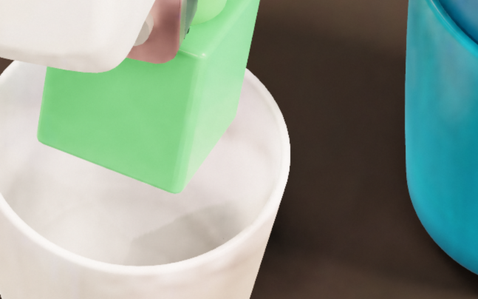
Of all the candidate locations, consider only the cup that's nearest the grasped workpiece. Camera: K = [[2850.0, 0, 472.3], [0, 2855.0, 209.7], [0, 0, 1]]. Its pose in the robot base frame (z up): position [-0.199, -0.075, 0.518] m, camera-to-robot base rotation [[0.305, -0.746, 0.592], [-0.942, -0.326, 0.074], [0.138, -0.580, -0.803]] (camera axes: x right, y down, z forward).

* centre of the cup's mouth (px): (134, 144)
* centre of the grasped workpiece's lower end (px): (137, 129)
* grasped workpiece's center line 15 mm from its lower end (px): (147, 70)
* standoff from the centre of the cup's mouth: 5.2 mm
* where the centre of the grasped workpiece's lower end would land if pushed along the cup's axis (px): (136, 145)

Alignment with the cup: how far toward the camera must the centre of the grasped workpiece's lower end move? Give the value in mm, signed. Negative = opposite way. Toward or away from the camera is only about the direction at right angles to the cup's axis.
-0.2

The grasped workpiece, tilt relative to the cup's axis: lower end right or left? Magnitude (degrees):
left, 5 degrees

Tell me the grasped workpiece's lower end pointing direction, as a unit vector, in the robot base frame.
[-0.27, 0.00, -0.96]

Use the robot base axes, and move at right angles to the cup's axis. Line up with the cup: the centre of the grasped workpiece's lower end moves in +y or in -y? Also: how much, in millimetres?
+y, 0.4 mm

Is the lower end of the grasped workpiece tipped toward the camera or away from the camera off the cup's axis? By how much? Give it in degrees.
toward, 15 degrees

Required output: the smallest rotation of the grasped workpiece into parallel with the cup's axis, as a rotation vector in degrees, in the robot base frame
[0, -16, 0]

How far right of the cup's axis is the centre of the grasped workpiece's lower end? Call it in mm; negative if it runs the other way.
+0.3
